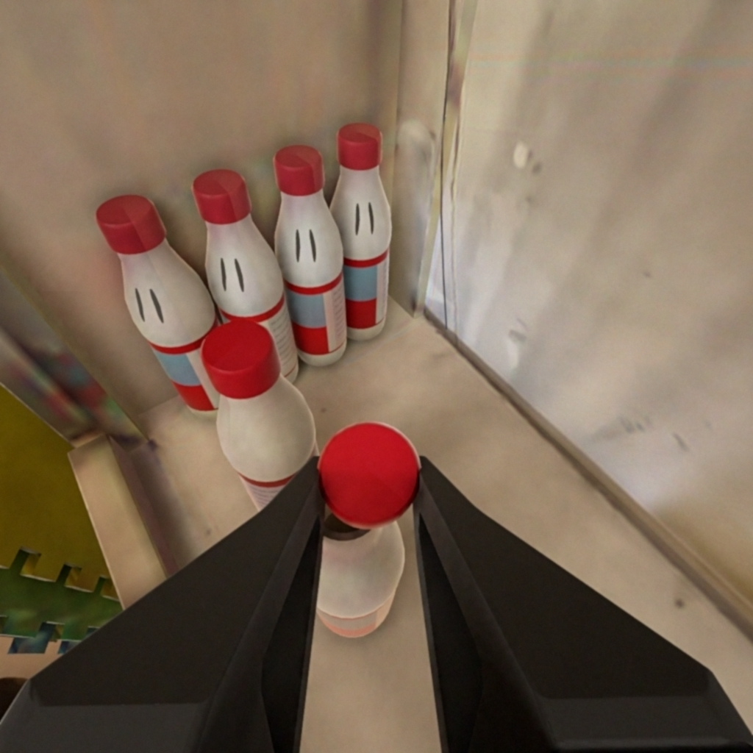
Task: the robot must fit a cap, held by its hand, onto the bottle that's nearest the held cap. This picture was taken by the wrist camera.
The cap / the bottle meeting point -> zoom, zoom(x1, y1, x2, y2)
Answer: zoom(210, 330, 460, 580)
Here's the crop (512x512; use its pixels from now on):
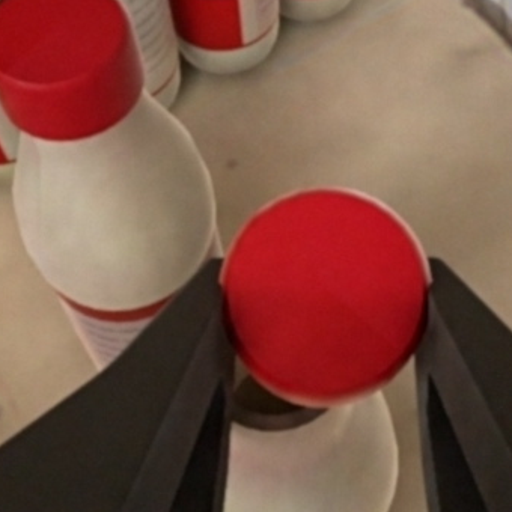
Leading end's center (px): [324, 304]
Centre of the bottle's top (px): [275, 348]
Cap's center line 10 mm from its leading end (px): [325, 293]
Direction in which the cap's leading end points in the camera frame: [-0.02, 0.35, 0.94]
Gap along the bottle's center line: 5.2 mm
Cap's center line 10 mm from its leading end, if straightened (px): [325, 271]
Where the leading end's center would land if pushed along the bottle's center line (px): [324, 319]
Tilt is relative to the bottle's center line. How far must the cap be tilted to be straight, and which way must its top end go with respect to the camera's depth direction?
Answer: 15.1 degrees, top end away from the camera
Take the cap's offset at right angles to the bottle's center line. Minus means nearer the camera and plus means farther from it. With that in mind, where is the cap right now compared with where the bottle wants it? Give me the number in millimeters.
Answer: +3.6 mm
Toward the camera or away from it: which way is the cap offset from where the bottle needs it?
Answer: Away
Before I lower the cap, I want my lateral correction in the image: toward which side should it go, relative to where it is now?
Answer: The left.
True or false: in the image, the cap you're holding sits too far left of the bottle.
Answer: False
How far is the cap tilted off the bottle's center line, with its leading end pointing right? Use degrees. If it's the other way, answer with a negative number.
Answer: 1.0
